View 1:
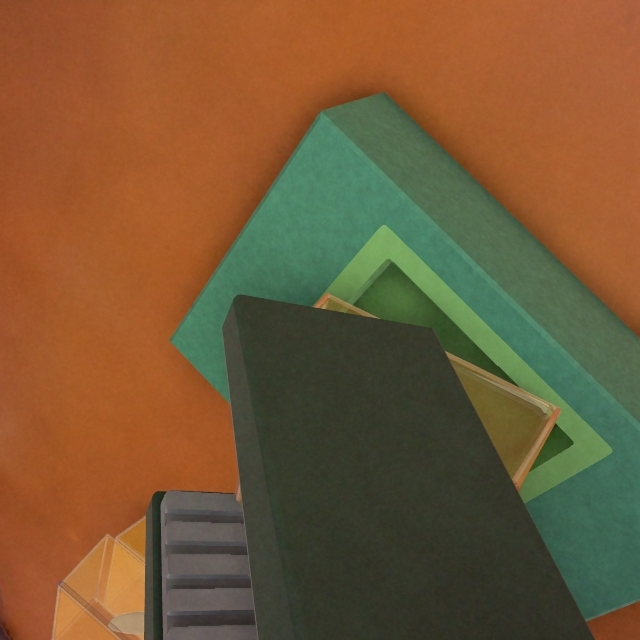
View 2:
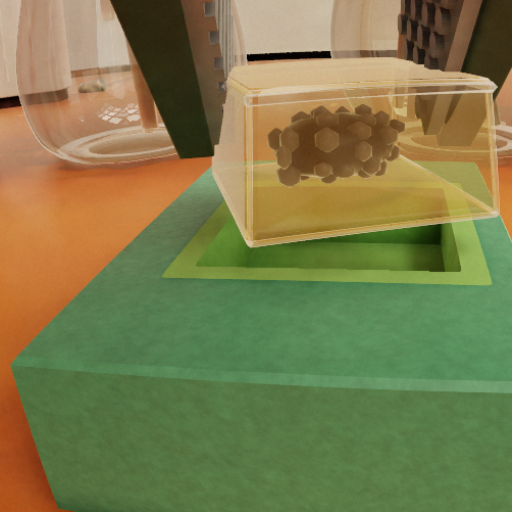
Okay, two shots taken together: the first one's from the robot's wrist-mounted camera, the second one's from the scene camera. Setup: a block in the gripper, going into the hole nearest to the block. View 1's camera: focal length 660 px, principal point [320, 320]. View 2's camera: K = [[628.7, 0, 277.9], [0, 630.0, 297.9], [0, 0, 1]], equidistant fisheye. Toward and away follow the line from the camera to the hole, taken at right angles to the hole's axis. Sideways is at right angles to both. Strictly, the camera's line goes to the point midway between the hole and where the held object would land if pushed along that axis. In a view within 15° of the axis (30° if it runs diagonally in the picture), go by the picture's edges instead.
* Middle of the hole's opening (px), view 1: [407, 409]
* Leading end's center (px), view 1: [403, 432]
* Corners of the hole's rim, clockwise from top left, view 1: [388, 256], [575, 443], [423, 536], [274, 382]
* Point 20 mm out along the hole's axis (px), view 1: [339, 495]
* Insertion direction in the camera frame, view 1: [0.50, -0.39, 0.77]
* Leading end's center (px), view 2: [339, 191]
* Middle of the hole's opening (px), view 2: [338, 220]
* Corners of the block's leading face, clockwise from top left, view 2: [211, 174], [397, 155], [501, 217], [247, 249]
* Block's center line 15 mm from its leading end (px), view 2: [335, 75]
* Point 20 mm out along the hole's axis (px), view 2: [333, 70]
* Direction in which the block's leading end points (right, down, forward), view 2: [0.06, 0.90, 0.44]
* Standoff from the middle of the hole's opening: 4.4 mm
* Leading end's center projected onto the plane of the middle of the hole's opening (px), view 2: [339, 224]
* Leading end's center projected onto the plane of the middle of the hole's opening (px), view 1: [416, 415]
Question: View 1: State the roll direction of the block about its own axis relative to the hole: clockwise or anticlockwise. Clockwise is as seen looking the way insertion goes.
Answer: Anticlockwise
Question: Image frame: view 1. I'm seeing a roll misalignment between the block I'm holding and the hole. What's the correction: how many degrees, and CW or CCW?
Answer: 23° CW
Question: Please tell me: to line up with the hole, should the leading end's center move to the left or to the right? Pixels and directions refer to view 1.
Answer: Left
